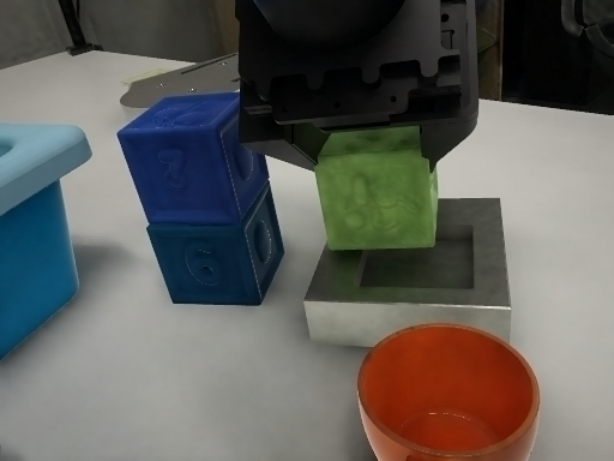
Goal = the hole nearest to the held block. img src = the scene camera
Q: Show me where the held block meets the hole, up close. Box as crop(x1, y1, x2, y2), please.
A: crop(230, 70, 510, 350)
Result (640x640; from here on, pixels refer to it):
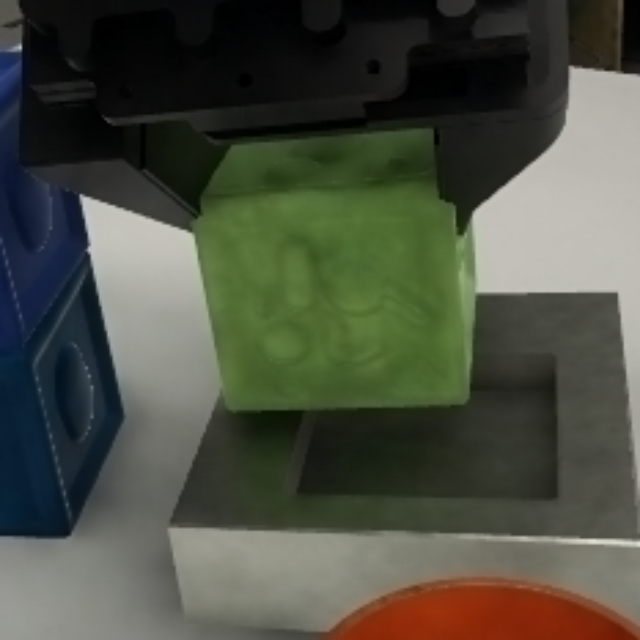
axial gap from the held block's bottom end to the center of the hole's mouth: 4.2 mm
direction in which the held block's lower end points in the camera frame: [0.18, 0.85, 0.50]
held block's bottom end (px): [357, 347]
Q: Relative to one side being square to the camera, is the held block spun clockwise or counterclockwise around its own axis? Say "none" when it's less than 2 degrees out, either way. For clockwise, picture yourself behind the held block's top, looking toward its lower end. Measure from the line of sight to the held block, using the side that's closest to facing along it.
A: clockwise
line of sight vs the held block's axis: 59 degrees
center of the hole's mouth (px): [426, 419]
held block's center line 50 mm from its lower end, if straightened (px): [341, 152]
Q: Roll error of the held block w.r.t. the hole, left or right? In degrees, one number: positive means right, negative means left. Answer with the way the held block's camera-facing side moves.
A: +1
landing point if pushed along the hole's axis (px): [358, 362]
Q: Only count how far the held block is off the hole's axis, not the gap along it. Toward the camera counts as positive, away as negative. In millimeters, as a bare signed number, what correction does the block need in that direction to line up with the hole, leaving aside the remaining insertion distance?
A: 26.1
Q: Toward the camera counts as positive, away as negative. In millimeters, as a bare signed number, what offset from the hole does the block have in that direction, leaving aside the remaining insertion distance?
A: -26.1
